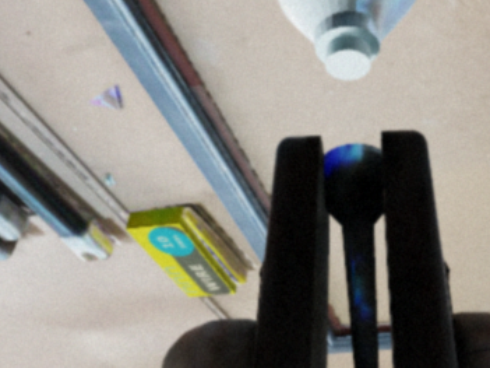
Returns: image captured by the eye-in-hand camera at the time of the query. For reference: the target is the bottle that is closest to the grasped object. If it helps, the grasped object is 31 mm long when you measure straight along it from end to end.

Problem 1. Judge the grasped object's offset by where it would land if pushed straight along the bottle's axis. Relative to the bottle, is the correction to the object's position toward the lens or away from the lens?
Away from the lens

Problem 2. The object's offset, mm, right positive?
0.9 mm

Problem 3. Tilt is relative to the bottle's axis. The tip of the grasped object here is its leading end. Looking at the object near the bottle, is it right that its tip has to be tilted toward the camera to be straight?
Yes

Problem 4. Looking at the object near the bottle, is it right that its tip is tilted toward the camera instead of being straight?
No

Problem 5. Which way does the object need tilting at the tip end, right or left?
Right

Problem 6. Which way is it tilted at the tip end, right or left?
left
